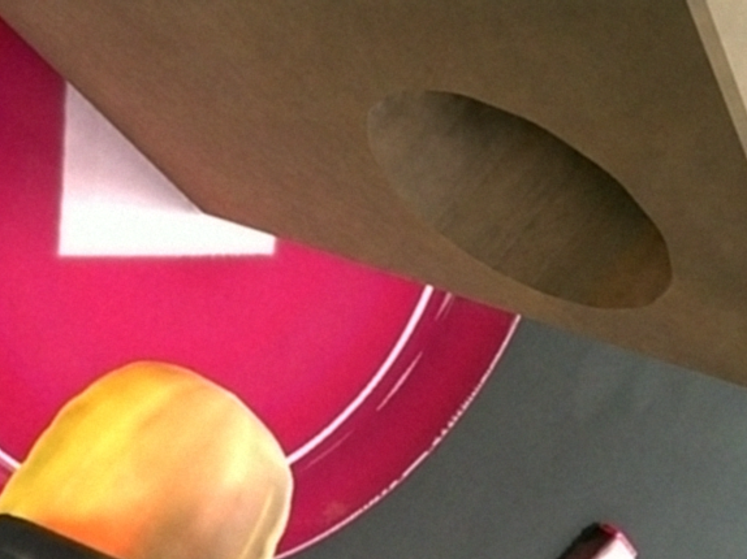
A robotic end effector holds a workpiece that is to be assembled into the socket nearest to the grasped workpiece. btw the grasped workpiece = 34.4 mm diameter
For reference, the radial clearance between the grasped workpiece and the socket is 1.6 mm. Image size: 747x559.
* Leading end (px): [233, 394]
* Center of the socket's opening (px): [504, 207]
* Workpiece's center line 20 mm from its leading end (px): [139, 515]
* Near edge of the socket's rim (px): [571, 144]
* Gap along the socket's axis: 34.1 mm
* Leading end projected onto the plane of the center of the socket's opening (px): [405, 169]
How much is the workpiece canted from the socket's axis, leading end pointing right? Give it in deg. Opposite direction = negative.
0.1
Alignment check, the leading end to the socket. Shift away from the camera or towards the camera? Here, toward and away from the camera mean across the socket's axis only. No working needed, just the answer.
Towards
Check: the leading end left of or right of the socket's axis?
Left
